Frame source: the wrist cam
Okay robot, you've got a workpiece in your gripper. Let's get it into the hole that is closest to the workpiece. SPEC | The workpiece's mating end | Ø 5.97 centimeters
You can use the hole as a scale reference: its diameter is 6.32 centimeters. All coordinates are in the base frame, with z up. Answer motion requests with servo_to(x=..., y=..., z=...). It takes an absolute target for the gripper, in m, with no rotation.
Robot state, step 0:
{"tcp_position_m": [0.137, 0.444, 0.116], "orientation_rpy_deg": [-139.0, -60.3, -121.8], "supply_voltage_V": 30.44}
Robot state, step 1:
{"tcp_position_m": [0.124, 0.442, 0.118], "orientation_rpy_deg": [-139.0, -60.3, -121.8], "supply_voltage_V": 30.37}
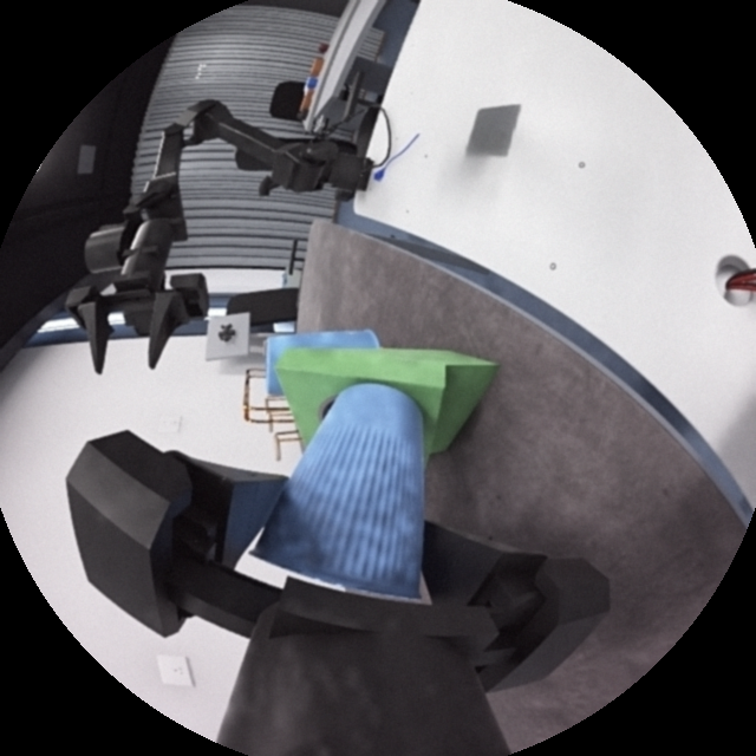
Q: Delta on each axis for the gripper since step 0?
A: [-0.013, -0.002, 0.002]
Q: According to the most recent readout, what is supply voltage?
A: 30.37 V
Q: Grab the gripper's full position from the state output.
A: [0.124, 0.442, 0.118]
